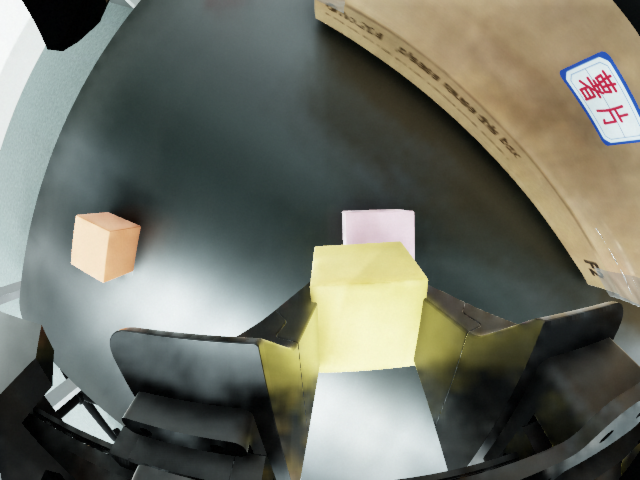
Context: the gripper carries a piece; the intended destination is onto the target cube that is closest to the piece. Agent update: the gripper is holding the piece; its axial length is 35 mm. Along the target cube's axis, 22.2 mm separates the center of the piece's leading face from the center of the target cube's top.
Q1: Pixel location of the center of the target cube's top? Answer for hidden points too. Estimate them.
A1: (381, 247)
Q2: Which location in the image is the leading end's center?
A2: (359, 282)
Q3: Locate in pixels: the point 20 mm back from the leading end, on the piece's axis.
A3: (364, 307)
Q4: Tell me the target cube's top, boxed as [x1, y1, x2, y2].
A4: [344, 209, 415, 283]
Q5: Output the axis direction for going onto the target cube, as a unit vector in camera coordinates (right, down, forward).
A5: [0.02, -0.13, 0.99]
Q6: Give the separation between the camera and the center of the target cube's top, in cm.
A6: 14.3 cm
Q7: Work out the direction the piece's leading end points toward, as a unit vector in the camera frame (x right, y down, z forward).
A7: [0.03, -0.31, 0.95]
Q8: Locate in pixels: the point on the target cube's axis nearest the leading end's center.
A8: (391, 255)
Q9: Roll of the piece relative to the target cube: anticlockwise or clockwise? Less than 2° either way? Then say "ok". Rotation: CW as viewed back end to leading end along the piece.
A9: ok
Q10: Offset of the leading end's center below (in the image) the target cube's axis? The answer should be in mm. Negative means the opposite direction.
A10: 11.4
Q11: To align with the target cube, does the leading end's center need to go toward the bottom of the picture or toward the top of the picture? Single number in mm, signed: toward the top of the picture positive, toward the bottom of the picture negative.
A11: 11.4
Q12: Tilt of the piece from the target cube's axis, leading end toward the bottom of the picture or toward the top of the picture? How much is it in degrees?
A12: 11° up
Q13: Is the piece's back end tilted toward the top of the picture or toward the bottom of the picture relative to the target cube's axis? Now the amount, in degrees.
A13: 11° down
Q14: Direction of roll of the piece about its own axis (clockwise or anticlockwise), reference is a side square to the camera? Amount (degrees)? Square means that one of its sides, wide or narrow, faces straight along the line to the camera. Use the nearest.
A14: 10° clockwise
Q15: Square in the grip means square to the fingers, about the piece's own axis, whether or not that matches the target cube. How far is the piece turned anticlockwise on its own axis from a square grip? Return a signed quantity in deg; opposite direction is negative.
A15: 2
